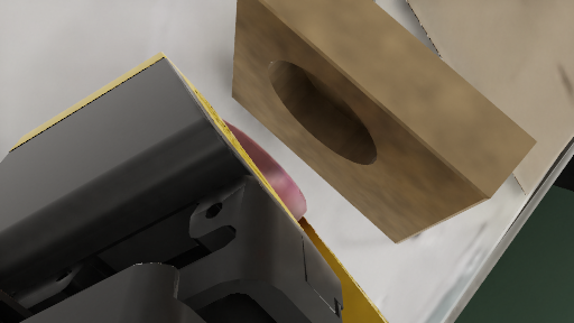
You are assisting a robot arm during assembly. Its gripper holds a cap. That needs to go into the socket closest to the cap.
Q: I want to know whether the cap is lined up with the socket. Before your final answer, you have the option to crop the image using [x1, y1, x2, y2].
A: [160, 0, 480, 320]
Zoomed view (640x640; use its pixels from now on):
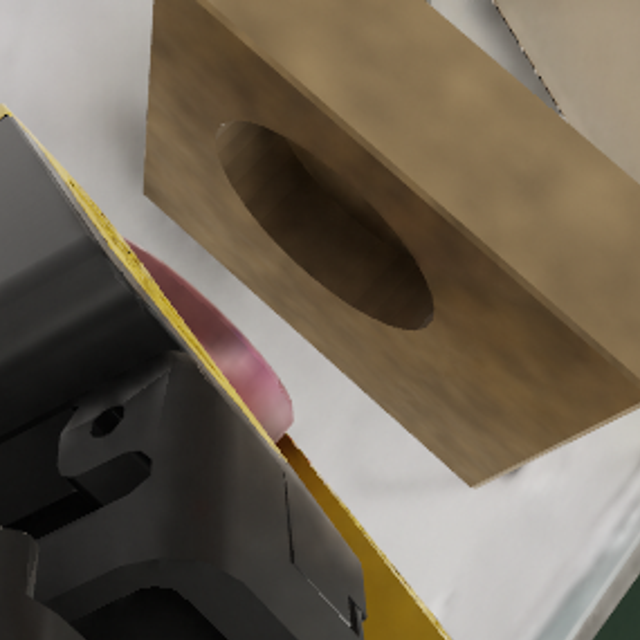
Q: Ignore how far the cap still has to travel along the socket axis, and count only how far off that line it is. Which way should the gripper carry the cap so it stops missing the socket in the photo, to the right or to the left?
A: It should carry it to the right.
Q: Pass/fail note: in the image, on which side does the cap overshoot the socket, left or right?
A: Left
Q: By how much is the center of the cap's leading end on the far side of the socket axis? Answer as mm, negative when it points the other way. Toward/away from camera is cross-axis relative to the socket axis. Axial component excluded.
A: -5.2
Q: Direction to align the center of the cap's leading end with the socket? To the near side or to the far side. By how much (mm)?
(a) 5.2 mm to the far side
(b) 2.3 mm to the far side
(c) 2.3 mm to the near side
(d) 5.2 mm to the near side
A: a
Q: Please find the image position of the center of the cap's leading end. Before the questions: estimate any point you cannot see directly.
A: (193, 324)
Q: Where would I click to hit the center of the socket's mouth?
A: (321, 228)
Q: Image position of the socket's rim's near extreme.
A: (358, 192)
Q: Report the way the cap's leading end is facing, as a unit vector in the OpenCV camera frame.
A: [0.66, -0.71, 0.23]
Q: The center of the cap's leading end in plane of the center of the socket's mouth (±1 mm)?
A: No
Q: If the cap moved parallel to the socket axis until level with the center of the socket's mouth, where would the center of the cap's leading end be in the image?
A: (312, 200)
